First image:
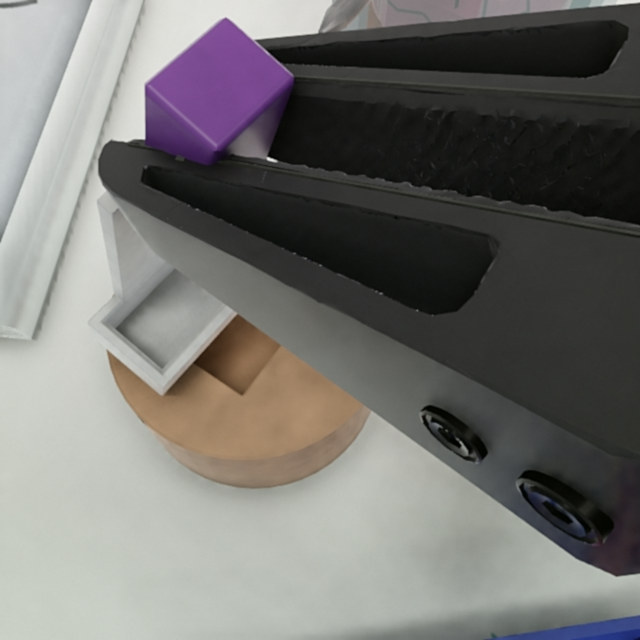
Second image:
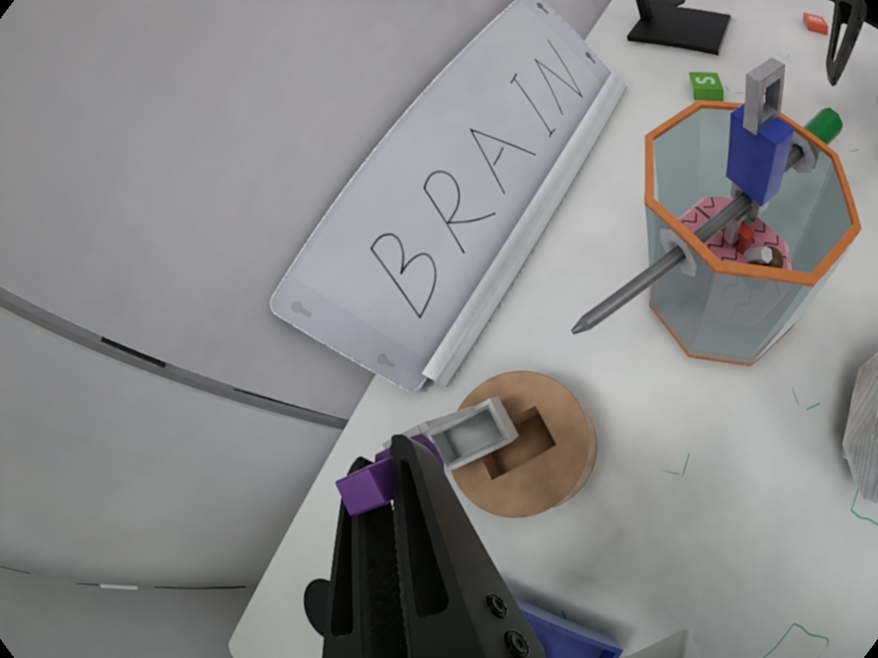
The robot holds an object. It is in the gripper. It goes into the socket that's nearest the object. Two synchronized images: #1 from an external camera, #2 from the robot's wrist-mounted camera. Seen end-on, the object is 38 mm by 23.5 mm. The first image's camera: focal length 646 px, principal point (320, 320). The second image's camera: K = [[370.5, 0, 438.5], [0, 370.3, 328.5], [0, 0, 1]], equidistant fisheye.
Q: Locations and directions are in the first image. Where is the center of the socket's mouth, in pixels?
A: (249, 317)
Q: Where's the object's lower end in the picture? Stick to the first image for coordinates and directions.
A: (178, 312)
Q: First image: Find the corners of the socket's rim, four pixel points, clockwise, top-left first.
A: (255, 246), (324, 288), (242, 396), (170, 347)
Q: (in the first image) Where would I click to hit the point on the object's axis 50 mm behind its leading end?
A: (190, 249)
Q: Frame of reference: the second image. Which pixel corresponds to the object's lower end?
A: (476, 431)
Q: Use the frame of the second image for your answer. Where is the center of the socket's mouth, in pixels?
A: (513, 443)
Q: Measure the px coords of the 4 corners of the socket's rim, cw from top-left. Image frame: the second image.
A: (474, 440), (534, 404), (556, 444), (491, 480)
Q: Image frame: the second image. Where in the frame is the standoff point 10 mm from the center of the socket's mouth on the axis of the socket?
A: (507, 441)
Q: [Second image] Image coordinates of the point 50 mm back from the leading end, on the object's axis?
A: (439, 452)
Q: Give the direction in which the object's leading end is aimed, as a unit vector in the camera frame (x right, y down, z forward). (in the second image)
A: [0.39, 0.10, 0.92]
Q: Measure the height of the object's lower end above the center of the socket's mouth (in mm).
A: 9.6 mm
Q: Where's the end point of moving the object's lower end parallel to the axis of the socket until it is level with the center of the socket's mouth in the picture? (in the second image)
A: (484, 433)
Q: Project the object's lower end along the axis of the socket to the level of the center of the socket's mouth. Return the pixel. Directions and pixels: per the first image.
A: (185, 327)
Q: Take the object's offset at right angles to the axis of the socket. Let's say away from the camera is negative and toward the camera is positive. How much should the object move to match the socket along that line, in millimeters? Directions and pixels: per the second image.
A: +17.8 mm
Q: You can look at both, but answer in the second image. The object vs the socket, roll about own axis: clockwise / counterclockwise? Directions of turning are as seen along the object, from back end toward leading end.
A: clockwise
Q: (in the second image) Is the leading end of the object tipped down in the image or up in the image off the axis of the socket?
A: up
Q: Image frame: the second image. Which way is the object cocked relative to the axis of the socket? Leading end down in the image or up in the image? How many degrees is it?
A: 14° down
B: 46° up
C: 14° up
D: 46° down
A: C
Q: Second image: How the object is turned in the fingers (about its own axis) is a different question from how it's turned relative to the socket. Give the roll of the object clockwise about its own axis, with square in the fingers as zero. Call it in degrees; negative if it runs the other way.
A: 5
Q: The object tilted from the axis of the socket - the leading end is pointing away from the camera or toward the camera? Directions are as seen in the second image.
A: away
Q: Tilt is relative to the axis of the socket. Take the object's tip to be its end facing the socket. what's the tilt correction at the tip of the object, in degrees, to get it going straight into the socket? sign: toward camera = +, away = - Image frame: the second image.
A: +11°
